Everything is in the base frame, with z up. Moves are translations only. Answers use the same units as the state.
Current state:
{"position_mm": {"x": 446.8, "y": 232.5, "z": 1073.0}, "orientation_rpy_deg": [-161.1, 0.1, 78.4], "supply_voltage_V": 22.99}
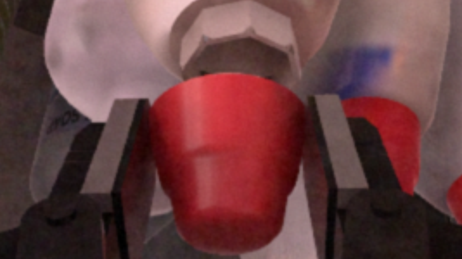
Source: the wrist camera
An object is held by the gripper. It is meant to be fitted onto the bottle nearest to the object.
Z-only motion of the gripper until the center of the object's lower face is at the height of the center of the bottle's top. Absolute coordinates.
{"x": 446.8, "y": 232.5, "z": 1059.6}
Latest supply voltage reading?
22.99 V
